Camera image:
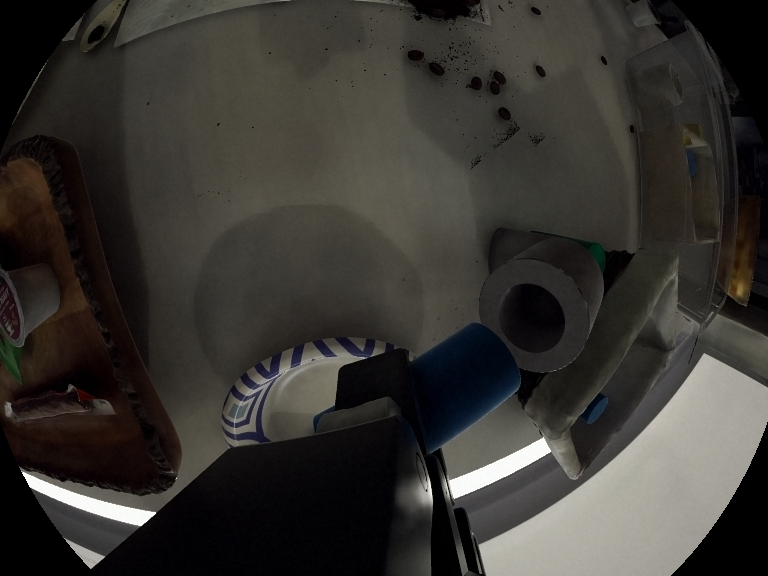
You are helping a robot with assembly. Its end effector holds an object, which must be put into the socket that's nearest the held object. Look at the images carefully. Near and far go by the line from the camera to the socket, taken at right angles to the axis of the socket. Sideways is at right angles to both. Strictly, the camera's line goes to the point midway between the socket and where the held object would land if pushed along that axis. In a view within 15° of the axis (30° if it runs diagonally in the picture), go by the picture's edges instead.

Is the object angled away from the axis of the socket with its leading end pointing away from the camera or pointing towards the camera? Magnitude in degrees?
towards, 24°
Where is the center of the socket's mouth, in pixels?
[529, 319]
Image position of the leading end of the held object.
[492, 357]
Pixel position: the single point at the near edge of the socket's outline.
[552, 294]
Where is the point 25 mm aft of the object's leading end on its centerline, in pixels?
[432, 399]
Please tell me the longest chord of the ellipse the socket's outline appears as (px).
73 px
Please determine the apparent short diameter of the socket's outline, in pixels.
63 px
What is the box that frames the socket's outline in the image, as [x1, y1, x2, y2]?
[497, 283, 564, 352]
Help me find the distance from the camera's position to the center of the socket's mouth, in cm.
12.6 cm
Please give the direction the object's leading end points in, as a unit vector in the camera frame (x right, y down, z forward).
[0.86, -0.47, 0.20]
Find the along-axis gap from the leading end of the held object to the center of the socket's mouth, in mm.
33.9 mm
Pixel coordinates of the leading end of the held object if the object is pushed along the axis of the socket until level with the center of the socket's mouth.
[529, 318]
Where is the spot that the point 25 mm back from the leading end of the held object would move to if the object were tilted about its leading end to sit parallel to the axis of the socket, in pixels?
[448, 398]
